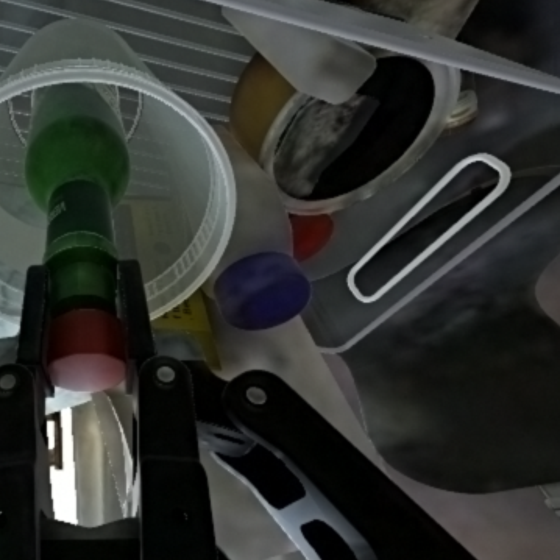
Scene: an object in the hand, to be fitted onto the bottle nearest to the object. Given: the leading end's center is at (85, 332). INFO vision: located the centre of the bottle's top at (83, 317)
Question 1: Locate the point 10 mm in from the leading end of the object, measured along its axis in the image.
(86, 361)
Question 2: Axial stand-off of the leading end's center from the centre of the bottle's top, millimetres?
3 mm
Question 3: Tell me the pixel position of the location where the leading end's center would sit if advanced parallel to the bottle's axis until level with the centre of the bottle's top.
(85, 325)
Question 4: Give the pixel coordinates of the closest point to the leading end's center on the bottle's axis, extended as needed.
(83, 325)
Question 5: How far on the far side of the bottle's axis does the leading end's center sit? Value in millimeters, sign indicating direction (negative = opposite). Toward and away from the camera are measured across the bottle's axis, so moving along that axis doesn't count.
4
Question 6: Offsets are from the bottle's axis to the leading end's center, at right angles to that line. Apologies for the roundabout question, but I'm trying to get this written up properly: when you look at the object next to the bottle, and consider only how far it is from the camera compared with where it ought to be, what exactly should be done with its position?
Move it closer to the camera
